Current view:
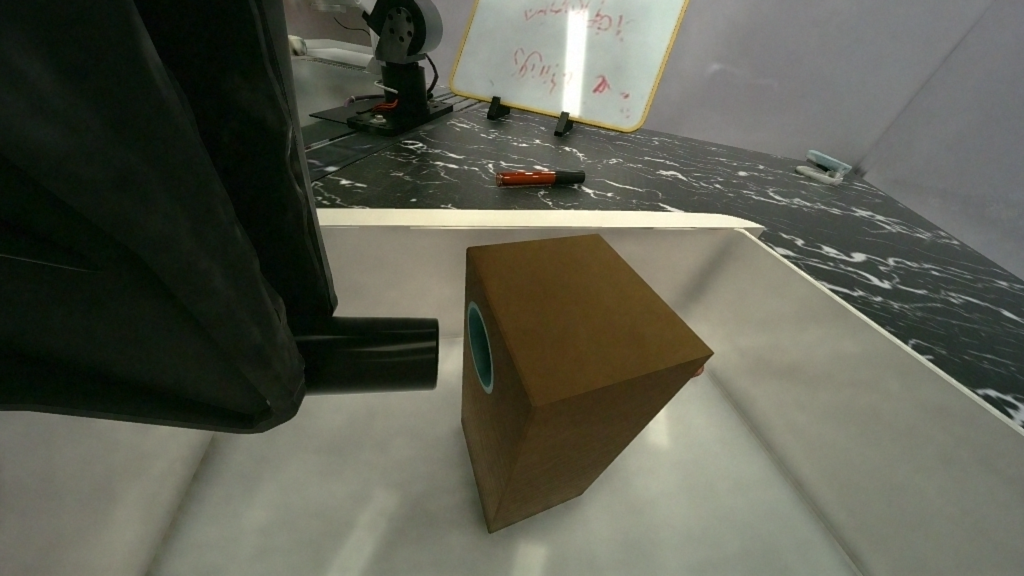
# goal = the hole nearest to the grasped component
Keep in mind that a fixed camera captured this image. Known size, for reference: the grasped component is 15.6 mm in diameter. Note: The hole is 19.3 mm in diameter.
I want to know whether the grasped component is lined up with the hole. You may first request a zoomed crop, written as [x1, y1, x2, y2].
[290, 180, 590, 480]
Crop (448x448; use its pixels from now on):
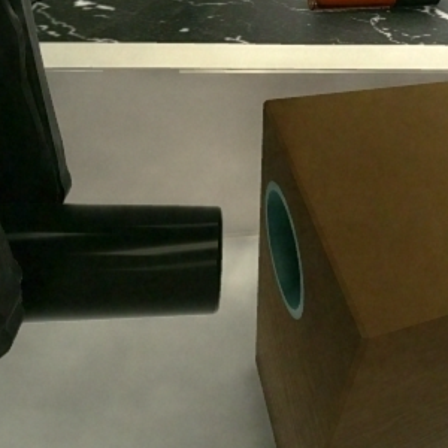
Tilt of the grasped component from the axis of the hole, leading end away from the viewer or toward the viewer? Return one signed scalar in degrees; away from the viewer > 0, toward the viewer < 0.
-2
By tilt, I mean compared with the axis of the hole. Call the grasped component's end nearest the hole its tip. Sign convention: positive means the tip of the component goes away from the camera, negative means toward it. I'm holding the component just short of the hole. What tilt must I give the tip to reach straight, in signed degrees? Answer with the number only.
2
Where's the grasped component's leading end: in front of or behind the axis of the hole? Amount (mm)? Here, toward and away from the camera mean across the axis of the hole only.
3.3 mm in front
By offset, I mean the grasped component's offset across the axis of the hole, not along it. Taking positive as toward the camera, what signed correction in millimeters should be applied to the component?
-3.3 mm
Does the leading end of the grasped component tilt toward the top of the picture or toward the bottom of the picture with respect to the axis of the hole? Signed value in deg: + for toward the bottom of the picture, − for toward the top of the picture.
+11
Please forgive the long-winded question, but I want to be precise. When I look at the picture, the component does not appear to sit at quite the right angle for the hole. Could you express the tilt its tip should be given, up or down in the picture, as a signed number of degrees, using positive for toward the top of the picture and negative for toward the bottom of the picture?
+11°
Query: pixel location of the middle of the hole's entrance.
(282, 248)
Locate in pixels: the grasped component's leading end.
(220, 258)
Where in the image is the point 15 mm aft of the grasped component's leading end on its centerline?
(109, 260)
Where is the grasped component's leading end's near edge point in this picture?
(222, 257)
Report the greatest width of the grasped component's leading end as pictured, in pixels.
108
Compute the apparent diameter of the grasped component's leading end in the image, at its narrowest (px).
4
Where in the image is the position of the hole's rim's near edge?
(296, 246)
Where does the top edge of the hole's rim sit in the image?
(271, 190)
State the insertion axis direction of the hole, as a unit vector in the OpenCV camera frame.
[0.93, -0.15, 0.33]
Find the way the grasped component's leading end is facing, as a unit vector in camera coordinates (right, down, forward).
[0.96, 0.04, 0.27]
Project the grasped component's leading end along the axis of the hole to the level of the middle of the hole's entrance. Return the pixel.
(285, 244)
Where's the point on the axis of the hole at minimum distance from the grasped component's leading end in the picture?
(219, 262)
